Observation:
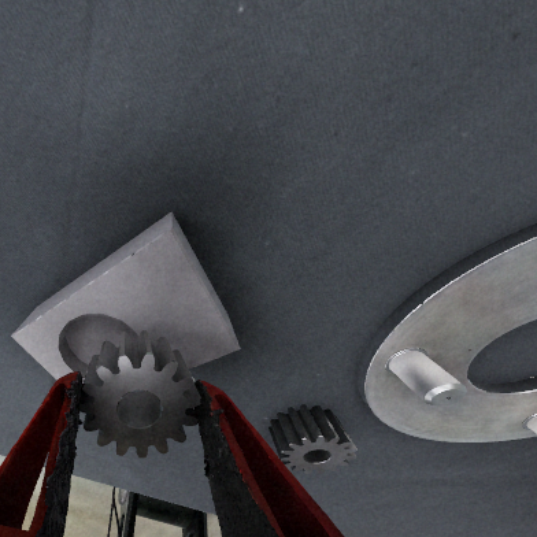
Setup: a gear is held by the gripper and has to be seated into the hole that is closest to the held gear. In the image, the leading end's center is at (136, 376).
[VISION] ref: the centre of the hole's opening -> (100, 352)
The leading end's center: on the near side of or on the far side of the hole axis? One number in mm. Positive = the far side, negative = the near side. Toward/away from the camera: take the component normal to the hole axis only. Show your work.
Leading end at (136, 376), hole at (100, 352)
Gap along the axis ≈ 17.8 mm
Pushed straight in, it lands at (140, 351)
Its miss has a component of 10.1 px to the near side
Scale that way ≈ 1.58 px/mm
Offset = 10.1 / 1.58 = 6.4 mm
So: -6.4

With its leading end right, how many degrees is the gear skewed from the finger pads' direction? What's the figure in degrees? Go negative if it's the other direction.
0

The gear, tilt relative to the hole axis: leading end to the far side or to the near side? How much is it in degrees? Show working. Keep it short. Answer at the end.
Leading end at (136, 376)
20 mm back along its center line: (138, 401)
If it were straight, that would be at (131, 413)
The difference has a component of 10.8 px to the near side
At about 1.83 px/mm, that's 10.8 / 1.83 = 5.9 mm
Its tail end leans asin(5.9 / 20) = 17° that way, so its leading end points to the far side
So: Far side, 17 deg

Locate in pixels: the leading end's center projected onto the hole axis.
(92, 376)
